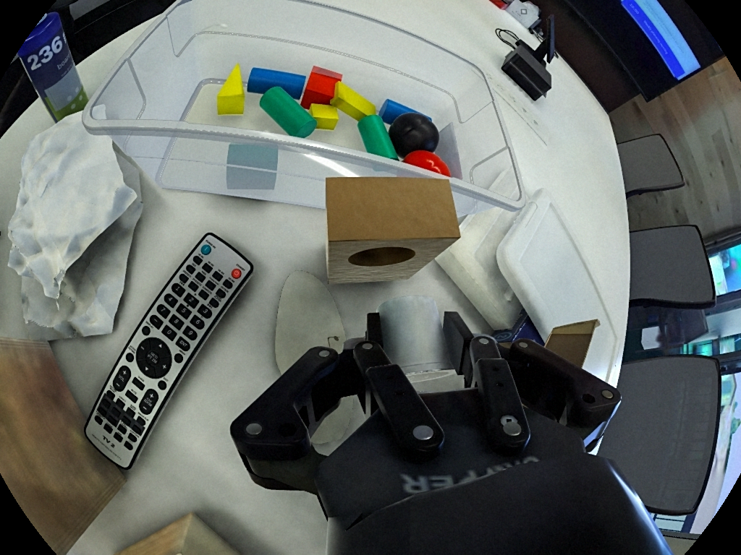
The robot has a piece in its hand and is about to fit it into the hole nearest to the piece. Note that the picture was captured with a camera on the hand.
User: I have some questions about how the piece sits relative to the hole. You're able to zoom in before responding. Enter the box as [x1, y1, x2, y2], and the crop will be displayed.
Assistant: [270, 170, 510, 410]
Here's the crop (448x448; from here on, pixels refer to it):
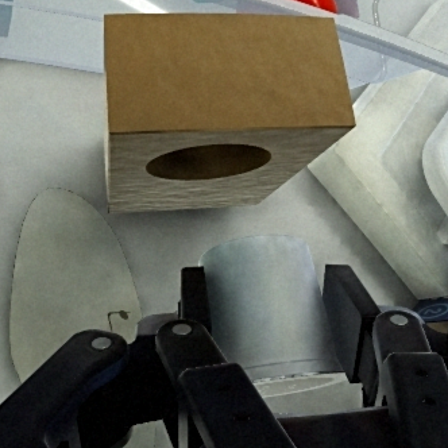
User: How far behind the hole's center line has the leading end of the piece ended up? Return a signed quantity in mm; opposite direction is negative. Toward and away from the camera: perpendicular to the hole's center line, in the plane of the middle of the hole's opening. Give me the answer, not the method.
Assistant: 3
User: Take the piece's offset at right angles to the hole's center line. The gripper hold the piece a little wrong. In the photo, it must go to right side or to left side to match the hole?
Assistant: Left side
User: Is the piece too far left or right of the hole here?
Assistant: right
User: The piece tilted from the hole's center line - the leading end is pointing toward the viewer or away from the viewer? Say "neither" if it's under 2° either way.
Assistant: away
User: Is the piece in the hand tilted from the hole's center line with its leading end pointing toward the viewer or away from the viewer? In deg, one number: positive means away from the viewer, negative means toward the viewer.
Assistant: 15
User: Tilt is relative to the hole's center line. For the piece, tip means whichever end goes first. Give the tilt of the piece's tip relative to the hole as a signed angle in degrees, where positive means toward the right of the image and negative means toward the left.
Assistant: -2°
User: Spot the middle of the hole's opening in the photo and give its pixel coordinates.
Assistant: [208, 164]
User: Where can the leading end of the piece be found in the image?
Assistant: [253, 255]
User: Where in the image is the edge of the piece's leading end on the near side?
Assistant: [252, 234]
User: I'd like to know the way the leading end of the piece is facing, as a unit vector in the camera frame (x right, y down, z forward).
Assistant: [-0.09, -0.89, 0.45]
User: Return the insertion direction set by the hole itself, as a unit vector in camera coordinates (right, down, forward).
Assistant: [-0.09, -0.97, 0.21]
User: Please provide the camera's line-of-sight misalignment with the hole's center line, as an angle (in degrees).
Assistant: 74°
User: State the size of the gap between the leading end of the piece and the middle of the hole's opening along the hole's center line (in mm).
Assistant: 32 mm
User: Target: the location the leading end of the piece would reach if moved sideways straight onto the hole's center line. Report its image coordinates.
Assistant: [218, 258]
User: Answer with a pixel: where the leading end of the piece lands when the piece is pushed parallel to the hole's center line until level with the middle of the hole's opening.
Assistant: [242, 162]
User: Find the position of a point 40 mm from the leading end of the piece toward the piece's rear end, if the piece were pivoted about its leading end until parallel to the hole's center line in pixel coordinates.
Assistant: [265, 375]
